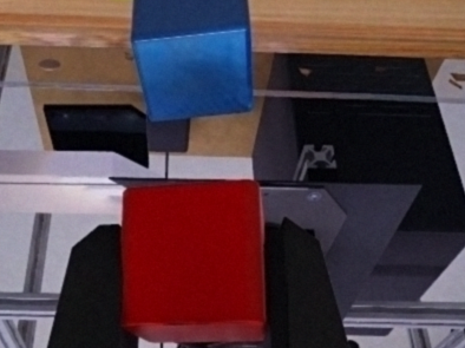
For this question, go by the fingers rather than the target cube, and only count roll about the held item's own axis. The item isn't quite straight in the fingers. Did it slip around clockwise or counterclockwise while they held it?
It slipped around counterclockwise, 6 degrees.
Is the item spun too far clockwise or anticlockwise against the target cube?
anticlockwise
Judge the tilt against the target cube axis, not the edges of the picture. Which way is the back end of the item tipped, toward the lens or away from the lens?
Away from the lens
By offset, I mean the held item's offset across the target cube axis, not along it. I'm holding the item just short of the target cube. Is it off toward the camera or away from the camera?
It's off away from the camera.
